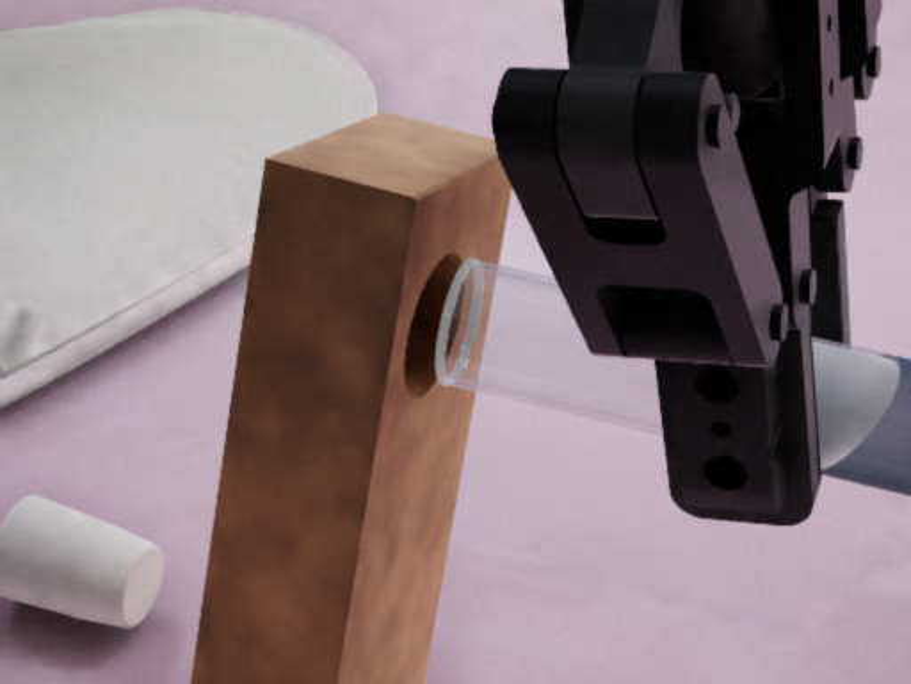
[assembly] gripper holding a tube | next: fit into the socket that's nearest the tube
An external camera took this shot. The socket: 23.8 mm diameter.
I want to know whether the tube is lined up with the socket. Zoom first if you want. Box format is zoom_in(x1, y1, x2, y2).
zoom_in(330, 90, 680, 440)
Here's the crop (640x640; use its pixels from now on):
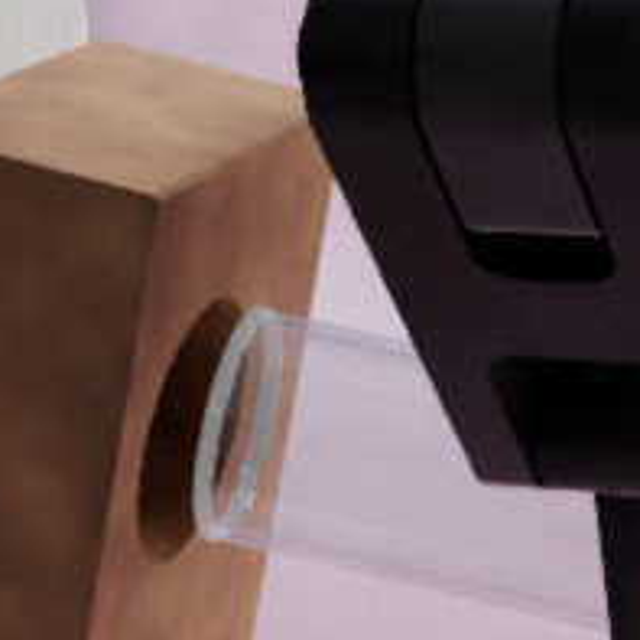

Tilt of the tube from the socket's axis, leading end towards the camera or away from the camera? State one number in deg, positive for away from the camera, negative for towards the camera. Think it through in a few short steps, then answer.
If it were straight, the tube would be seen about 73° from end-on
It's seen about 77° from end-on
Its rear end leans 77 - 73 = 4° away from the camera, so its leading end points towards the camera
Final answer: -4

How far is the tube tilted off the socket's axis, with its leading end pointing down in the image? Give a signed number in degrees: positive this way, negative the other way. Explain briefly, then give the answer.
Leading end at [229, 421]
30 mm back along its center line: [563, 499]
If it were straight, that would be at [554, 512]
The difference has a component of 14.4 px up in the image
At about 11.79 px/mm, that's 14.4 / 11.79 = 1.2 mm
Its rear end leans asin(1.2 / 30) = 2° that way, so its leading end points down in the image
Final answer: 2

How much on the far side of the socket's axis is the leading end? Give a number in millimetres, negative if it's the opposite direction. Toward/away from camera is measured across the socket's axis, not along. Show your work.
Leading end at [229, 421], socket at [193, 431]
Gap along the axis ≈ 2.0 mm
Pushed straight in, it lands at [208, 415]
Its miss has a component of 10.0 px away from the camera
Scale that way ≈ 3.5 px/mm
Offset = 10.0 / 3.5 = 2.9 mm
Final answer: 2.9

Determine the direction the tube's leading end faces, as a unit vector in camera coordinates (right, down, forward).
[-0.95, -0.22, 0.22]

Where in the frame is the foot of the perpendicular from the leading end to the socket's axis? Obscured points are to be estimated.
[215, 437]
